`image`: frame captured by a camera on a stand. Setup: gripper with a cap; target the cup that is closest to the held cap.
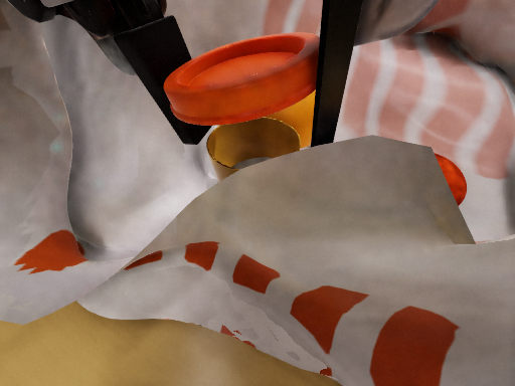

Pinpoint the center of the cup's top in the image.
(253, 138)
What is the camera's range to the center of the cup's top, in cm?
8.3 cm
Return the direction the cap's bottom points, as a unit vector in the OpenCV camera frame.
[0.21, 0.60, 0.77]
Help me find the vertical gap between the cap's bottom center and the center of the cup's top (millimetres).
24.2 mm
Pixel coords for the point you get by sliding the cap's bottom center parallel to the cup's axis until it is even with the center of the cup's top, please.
(249, 144)
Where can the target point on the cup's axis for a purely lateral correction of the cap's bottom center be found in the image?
(249, 80)
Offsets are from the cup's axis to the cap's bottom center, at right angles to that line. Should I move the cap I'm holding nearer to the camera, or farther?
I should move it farther.
